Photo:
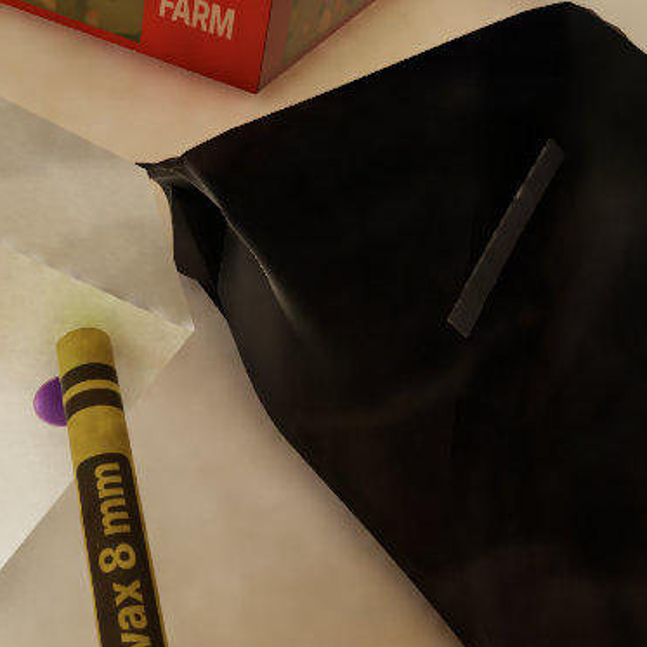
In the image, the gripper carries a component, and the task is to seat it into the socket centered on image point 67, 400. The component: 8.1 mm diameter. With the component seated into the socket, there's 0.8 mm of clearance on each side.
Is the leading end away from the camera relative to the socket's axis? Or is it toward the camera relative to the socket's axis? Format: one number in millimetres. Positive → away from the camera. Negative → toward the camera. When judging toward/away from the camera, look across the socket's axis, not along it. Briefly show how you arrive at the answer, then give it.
Leading end at (82, 342), socket at (67, 400)
Gap along the axis ≈ 3.9 mm
Pushed straight in, it lands at (79, 325)
Its miss has a component of 72.3 px toward the camera
Scale that way ≈ 5.1 px/mm
Offset = 72.3 / 5.1 = 14.2 mm
Answer: -14.2

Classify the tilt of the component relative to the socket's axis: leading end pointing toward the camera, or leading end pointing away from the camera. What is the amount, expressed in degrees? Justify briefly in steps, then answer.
If it were straight, the component would be seen about 41° from end-on
It's seen about 56° from end-on
Its rear end leans 56 - 41 = 15° away from the camera, so its leading end points toward the camera
Answer: 15° toward
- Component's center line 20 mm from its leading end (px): (104, 471)
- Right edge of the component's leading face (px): (110, 337)
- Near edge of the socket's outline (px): (63, 376)
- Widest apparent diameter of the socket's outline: 64 px
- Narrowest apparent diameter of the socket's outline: 48 px
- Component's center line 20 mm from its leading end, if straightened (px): (100, 446)
